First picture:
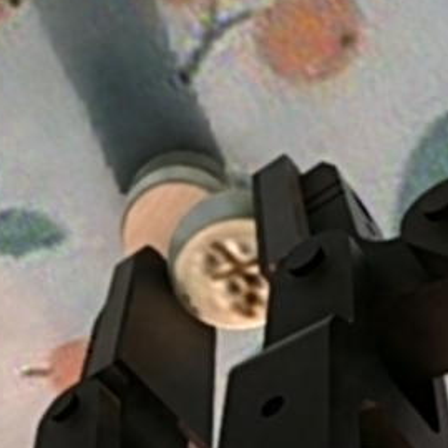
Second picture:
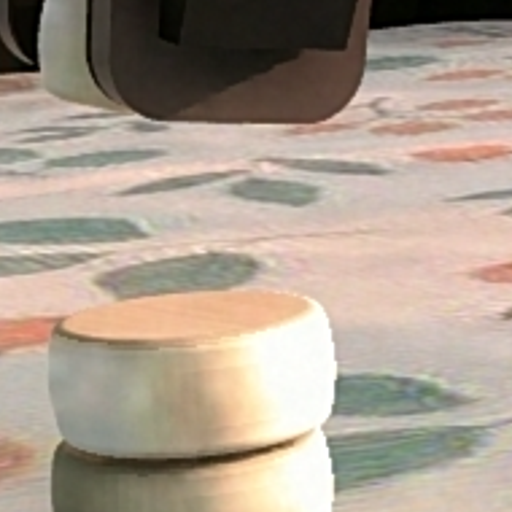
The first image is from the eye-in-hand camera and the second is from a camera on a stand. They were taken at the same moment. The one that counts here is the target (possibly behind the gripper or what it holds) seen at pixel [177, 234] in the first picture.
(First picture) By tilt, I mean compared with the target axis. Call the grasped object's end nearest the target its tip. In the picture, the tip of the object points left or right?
left
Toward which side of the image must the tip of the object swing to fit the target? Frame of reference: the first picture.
Right
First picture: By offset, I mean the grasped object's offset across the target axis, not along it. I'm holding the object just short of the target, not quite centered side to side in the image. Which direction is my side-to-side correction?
Leftward.
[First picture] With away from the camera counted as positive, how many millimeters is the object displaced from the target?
-4 mm
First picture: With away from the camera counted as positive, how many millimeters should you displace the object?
4 mm
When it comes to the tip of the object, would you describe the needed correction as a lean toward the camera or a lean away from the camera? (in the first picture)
Away
